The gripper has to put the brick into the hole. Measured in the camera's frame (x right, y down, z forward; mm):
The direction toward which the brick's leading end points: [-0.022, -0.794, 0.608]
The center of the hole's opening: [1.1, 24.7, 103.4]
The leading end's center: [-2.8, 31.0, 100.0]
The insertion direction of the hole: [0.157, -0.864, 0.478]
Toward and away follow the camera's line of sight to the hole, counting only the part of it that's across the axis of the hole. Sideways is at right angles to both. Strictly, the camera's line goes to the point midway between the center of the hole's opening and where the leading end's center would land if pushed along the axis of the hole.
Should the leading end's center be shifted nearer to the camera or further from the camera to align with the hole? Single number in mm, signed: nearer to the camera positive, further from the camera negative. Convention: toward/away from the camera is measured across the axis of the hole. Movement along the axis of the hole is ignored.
0.2
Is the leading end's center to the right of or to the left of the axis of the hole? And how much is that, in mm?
2.7 mm left
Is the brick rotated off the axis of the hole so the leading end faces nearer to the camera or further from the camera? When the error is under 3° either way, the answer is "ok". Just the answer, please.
further
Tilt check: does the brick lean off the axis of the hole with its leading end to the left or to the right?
left
